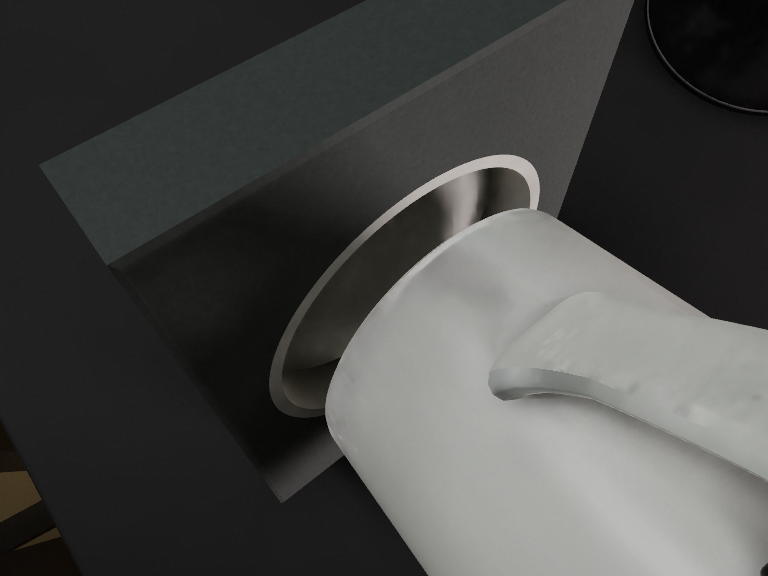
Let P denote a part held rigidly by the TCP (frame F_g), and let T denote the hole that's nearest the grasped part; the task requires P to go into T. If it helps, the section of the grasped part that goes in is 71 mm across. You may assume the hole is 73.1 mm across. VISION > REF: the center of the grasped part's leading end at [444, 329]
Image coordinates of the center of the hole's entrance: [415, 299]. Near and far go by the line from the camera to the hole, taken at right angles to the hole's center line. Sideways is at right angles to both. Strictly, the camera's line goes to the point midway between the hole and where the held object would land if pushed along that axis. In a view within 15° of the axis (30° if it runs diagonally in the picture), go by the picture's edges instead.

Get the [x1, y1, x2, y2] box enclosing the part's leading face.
[322, 205, 550, 436]
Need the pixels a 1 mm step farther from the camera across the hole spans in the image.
1.6
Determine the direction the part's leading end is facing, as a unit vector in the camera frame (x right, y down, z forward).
[-0.62, -0.62, 0.48]
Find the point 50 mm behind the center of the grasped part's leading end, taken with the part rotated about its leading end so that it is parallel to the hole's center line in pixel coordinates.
[612, 504]
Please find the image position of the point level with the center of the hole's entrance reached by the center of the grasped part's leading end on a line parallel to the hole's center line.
[418, 303]
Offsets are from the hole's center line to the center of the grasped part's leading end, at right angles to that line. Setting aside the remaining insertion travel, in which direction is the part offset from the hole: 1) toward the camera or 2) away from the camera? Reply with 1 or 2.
2
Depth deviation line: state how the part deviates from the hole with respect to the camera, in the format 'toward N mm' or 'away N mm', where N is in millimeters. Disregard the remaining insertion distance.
away 3.4 mm
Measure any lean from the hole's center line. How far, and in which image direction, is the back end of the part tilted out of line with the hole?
1.7° to the right
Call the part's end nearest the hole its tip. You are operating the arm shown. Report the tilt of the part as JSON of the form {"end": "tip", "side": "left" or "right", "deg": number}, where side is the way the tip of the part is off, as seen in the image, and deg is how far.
{"end": "tip", "side": "left", "deg": 1.7}
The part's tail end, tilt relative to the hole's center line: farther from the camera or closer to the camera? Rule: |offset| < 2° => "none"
Closer
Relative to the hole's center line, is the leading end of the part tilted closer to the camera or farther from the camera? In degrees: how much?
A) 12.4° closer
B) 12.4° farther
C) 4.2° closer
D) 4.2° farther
D
